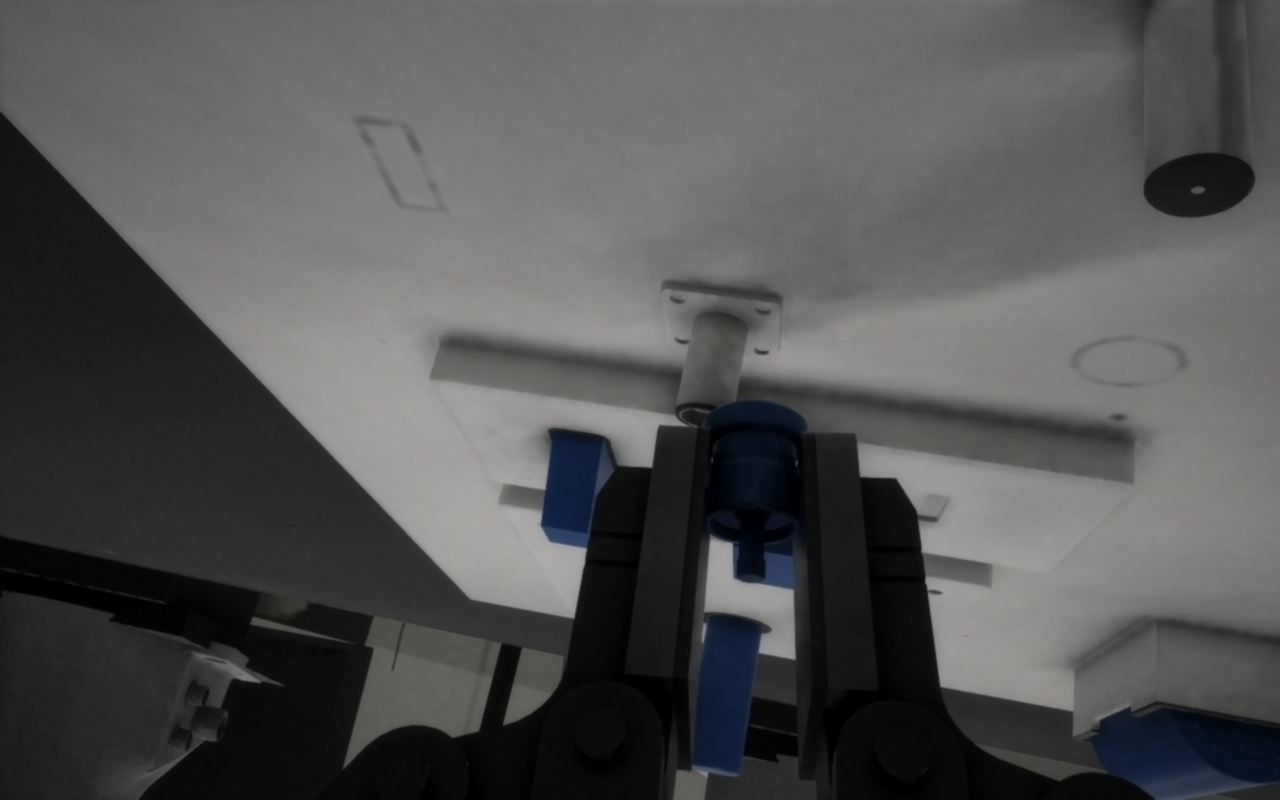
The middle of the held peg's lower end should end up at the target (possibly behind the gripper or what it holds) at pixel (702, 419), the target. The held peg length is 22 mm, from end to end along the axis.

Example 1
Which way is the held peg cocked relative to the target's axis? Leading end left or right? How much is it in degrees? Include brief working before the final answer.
Leading end at (755, 425)
20 mm back along its center line: (751, 562)
If it were straight, that would be at (731, 566)
The difference has a component of 18.9 px right
At about 7.91 px/mm, that's 18.9 / 7.91 = 2.4 mm
Its back end leans asin(2.4 / 20) = 7° that way, so its leading end points left
Answer: 7° left
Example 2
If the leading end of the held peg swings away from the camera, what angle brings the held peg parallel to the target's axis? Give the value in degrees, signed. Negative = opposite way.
-7
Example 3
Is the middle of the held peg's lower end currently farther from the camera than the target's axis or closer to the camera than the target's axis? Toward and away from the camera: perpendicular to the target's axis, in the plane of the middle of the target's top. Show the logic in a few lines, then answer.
Leading end at (755, 425), target at (702, 419)
Gap along the axis ≈ 2.1 mm
Pushed straight on, it lands at (757, 411)
Its miss has a component of 17.5 px closer to the camera
Scale that way ≈ 2.88 px/mm
Offset = 17.5 / 2.88 = 6.1 mm
Answer: Closer
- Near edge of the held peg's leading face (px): (760, 398)
